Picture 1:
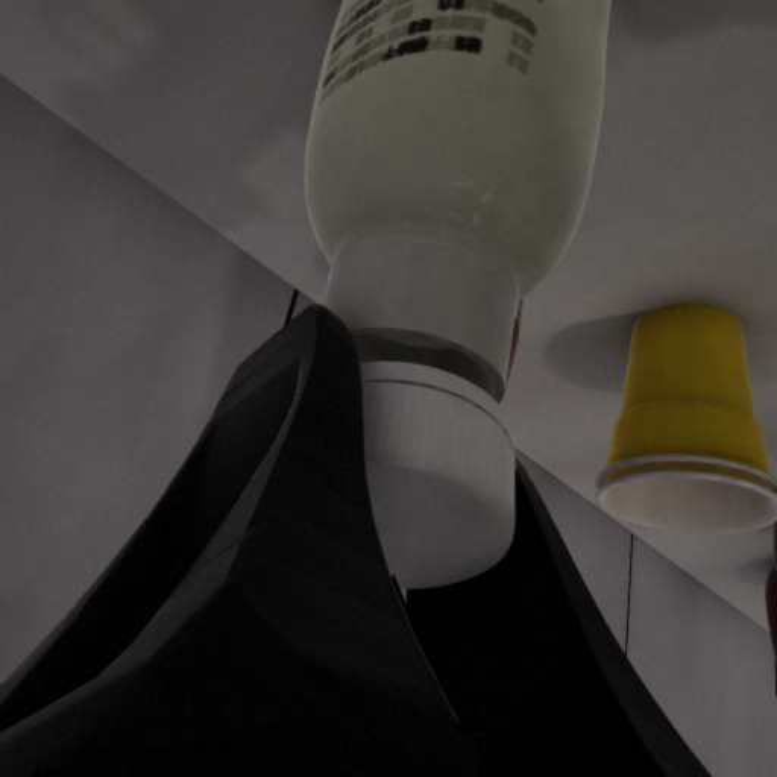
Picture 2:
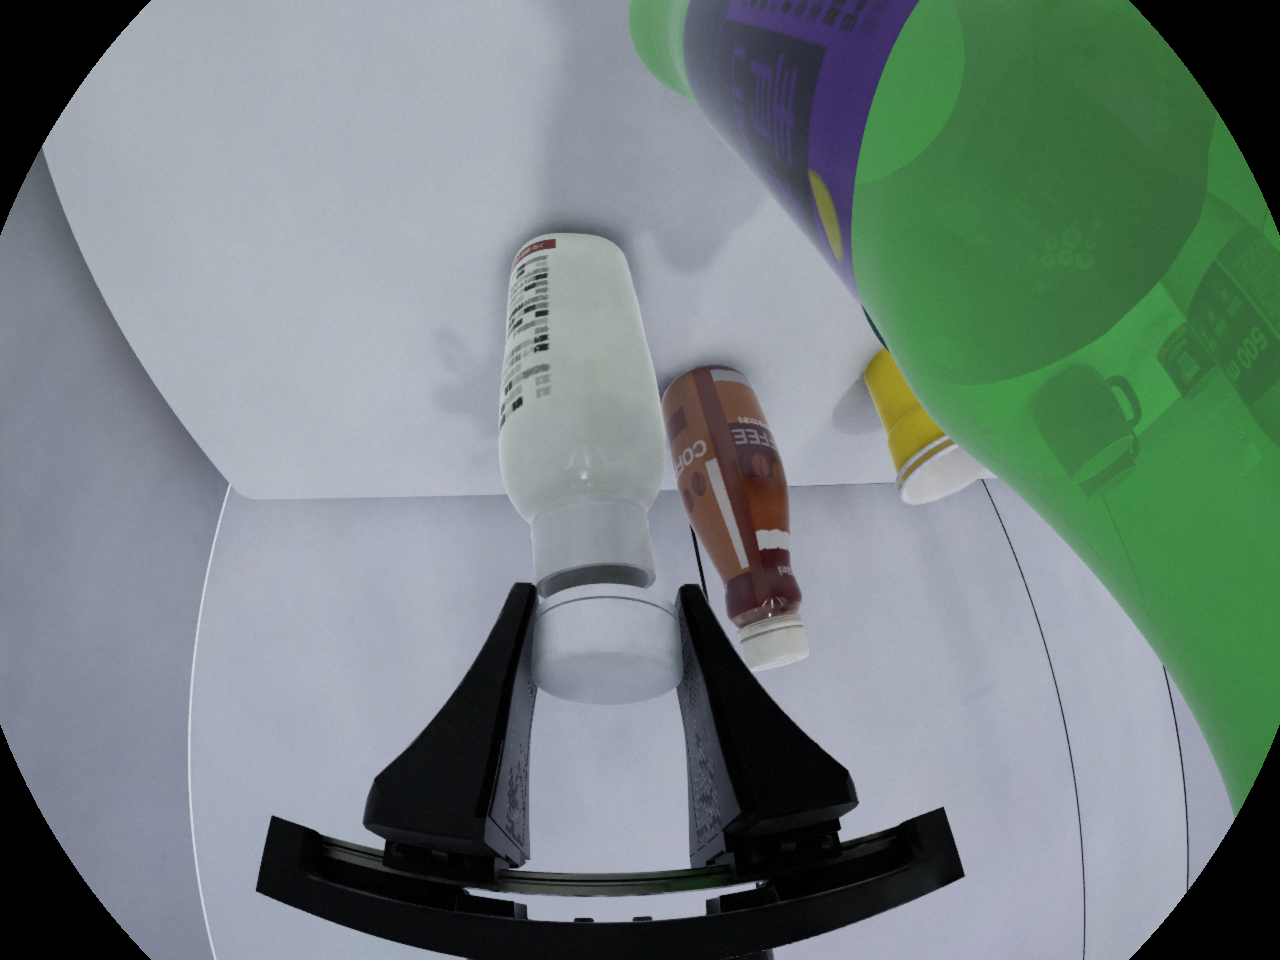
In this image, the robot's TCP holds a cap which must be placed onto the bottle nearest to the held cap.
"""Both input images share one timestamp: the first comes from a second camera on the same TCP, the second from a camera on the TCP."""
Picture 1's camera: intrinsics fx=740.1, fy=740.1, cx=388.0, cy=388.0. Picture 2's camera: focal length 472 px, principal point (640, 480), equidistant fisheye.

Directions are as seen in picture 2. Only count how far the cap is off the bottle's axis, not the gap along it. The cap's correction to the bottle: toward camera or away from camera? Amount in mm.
Toward camera, 2 mm.
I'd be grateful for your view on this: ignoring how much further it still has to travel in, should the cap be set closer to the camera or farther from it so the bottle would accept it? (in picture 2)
closer
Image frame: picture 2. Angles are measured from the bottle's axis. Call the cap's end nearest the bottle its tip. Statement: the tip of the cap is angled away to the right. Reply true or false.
true
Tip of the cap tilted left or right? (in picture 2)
Right
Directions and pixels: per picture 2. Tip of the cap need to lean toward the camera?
Yes
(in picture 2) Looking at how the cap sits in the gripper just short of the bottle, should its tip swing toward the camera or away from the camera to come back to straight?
Its tip should swing 15° toward the camera.
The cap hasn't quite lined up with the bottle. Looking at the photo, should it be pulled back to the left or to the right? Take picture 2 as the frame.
It should be pulled back to the left.
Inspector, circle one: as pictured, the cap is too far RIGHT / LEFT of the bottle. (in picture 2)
Right
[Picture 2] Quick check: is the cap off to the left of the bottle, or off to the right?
It's off to the right.
